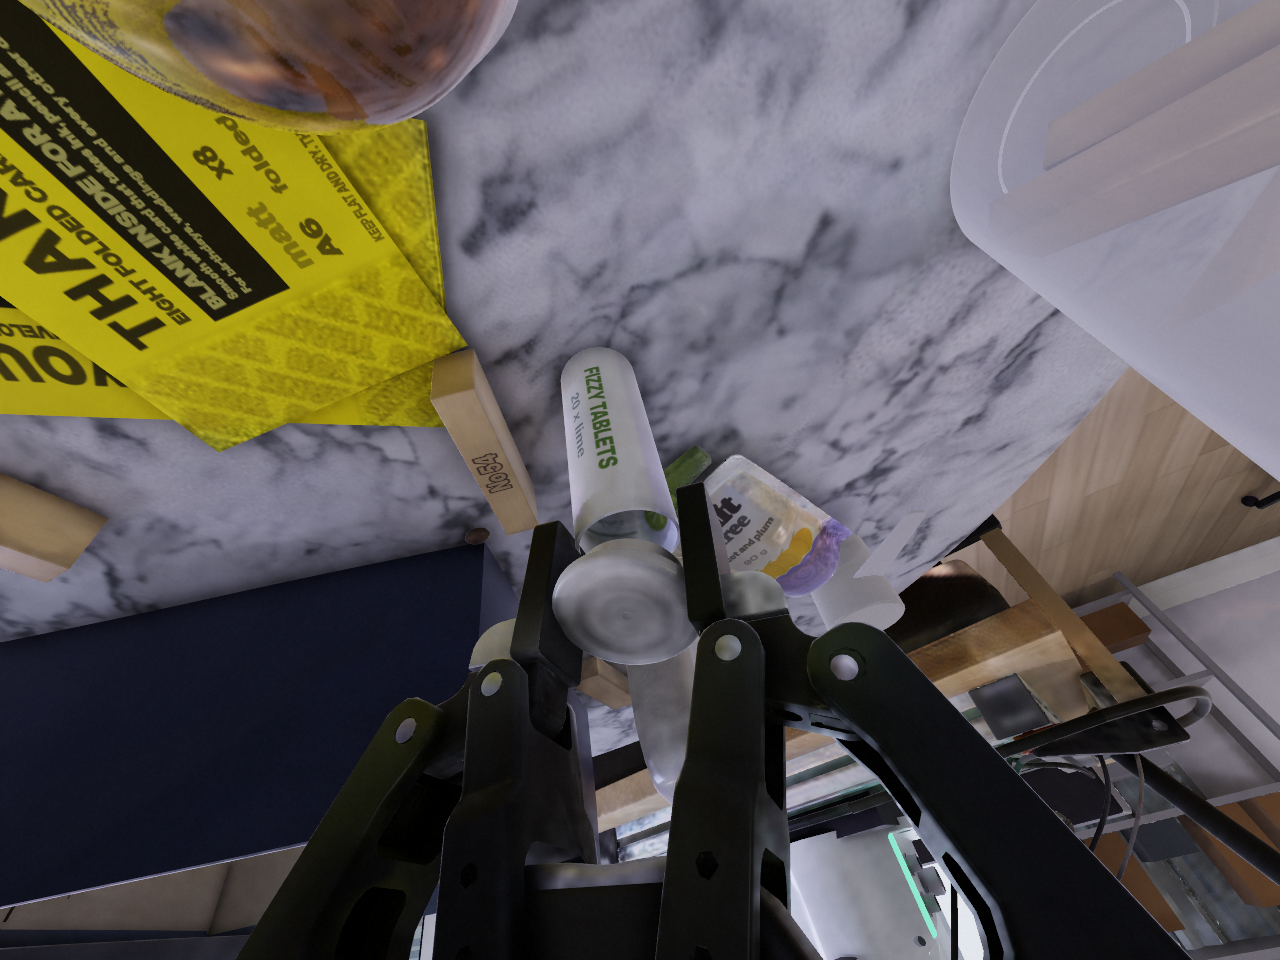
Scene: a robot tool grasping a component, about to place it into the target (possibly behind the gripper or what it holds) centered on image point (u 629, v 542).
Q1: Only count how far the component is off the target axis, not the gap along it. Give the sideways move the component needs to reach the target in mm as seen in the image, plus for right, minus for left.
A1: +1 mm
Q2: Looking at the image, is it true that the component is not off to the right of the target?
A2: Yes
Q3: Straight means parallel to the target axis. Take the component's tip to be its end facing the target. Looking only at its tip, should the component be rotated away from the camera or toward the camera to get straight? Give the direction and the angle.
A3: Toward the camera, 16°
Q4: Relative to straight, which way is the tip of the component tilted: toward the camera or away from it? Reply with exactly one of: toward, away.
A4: away
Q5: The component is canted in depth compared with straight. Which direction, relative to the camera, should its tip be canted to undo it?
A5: Toward the camera
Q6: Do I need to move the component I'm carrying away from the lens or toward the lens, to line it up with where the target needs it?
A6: I need to move it away from the lens.
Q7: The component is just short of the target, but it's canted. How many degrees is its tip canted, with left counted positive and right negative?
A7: -13°
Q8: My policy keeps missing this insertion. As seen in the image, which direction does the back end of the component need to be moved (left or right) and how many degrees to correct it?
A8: Right, 13 degrees
